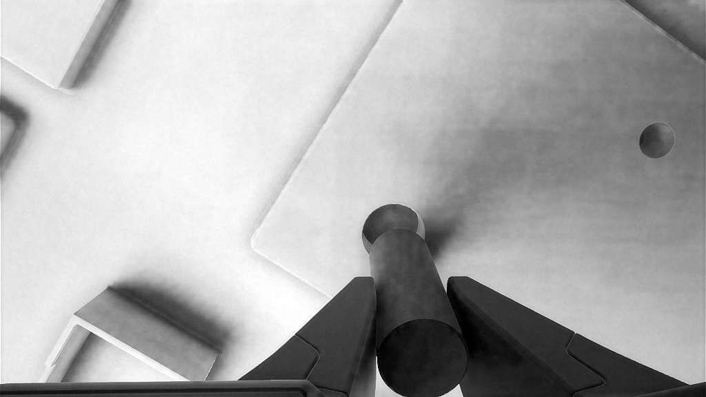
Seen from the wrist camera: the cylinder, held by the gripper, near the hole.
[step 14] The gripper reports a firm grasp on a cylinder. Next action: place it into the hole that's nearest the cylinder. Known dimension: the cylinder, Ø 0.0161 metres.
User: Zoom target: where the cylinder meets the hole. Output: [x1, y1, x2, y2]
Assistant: [260, 140, 510, 390]
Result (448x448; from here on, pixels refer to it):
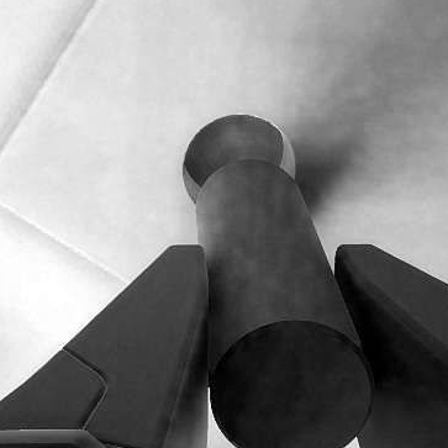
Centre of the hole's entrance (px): (239,169)
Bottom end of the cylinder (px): (249,209)
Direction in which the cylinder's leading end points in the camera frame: [0.00, -0.26, 0.97]
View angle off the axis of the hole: 15°
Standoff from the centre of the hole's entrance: 2.0 mm
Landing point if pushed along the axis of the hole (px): (248,205)
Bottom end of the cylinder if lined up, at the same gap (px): (240,173)
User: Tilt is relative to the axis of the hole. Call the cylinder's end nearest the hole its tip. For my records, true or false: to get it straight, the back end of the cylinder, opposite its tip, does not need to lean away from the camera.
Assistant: True
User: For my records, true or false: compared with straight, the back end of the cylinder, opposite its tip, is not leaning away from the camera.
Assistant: False
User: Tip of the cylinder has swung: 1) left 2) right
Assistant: 2
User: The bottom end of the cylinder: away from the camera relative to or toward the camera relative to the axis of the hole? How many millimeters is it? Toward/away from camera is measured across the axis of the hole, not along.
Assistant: Away, 5.8 mm
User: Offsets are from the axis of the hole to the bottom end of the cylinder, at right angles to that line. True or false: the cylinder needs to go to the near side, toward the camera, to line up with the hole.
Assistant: True
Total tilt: 5°
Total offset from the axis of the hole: 5.8 mm
